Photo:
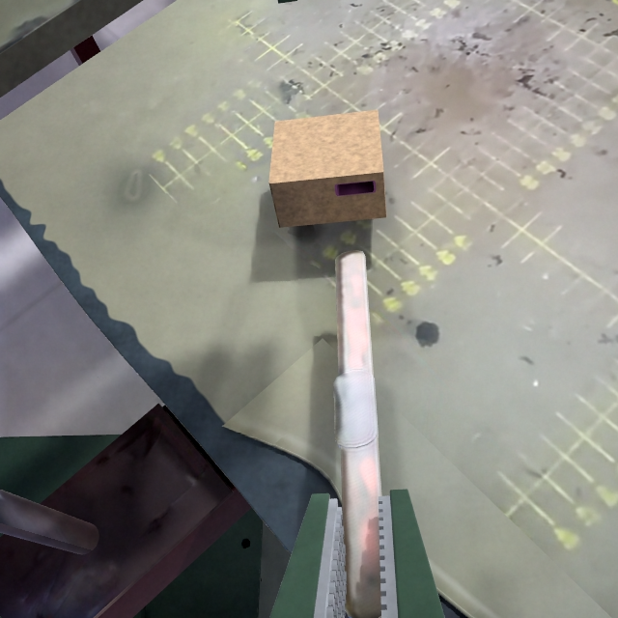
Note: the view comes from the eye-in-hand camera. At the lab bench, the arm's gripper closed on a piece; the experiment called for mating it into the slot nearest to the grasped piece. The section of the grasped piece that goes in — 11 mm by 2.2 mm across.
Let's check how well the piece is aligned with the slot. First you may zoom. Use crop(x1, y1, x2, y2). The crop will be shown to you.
crop(240, 150, 480, 390)
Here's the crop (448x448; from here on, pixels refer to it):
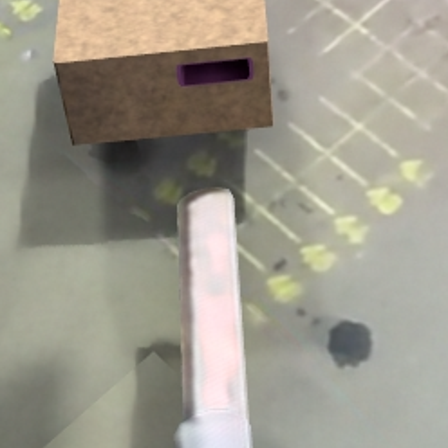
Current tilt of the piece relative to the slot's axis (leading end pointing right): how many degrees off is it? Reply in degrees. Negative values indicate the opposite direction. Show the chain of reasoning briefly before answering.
Leading end at (204, 191)
50 mm back along its center line: (214, 402)
If it were straight, that would be at (211, 394)
The difference has a component of 3.1 px right
At about 5.93 px/mm, that's 3.1 / 5.93 = 0.5 mm
Its back end leans asin(0.5 / 50) = 1° that way, so its leading end points left
=> -1
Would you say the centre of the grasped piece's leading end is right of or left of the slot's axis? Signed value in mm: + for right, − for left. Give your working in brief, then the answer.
Leading end at (204, 191), slot at (215, 72)
Gap along the axis ≈ 25.1 mm
Pushed straight in, it lands at (202, 109)
Its miss has a component of 14.4 px left
Scale that way ≈ 4.85 px/mm
Offset = 14.4 / 4.85 = 3.0 mm
=> -3.0
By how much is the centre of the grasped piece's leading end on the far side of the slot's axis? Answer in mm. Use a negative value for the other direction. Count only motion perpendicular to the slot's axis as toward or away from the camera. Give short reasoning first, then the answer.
Leading end at (204, 191), slot at (215, 72)
Gap along the axis ≈ 25.1 mm
Pushed straight in, it lands at (202, 109)
Its miss has a component of 36.7 px away from the camera
Scale that way ≈ 3.82 px/mm
Offset = 36.7 / 3.82 = 9.6 mm
=> 9.6
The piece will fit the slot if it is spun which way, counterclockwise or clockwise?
clockwise
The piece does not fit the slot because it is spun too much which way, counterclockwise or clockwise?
counterclockwise
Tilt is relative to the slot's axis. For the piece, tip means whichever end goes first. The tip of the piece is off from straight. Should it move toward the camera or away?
away
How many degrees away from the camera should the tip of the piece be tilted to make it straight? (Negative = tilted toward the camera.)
3°
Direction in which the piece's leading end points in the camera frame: [0.01, -0.77, 0.63]
